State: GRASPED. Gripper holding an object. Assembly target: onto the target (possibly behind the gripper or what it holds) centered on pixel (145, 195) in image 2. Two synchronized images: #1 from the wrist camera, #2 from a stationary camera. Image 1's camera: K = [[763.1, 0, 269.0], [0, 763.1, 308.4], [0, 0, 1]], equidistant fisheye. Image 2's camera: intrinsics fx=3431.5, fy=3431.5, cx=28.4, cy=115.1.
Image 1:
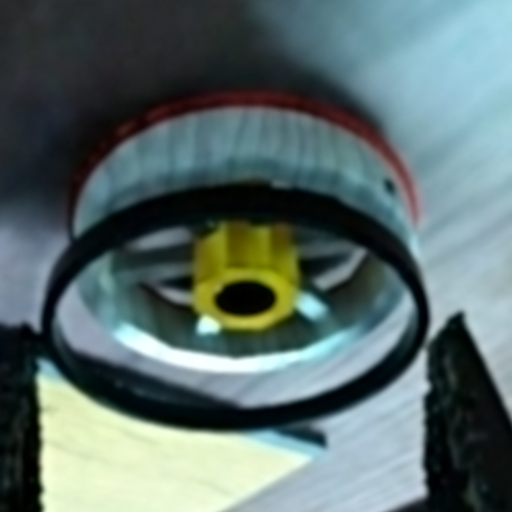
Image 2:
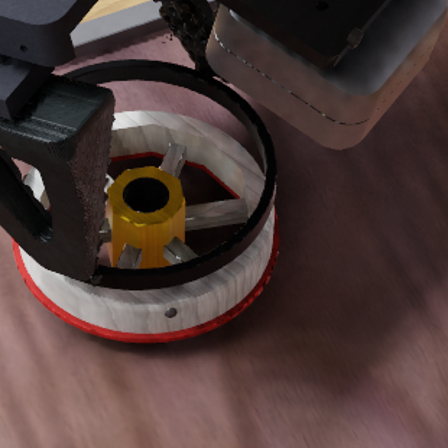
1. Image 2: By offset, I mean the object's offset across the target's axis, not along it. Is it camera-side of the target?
No.
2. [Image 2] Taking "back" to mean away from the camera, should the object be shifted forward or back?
forward
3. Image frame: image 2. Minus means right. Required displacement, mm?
-3 mm
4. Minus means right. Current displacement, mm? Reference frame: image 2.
3 mm
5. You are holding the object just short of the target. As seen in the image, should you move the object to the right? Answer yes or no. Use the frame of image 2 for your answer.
Yes
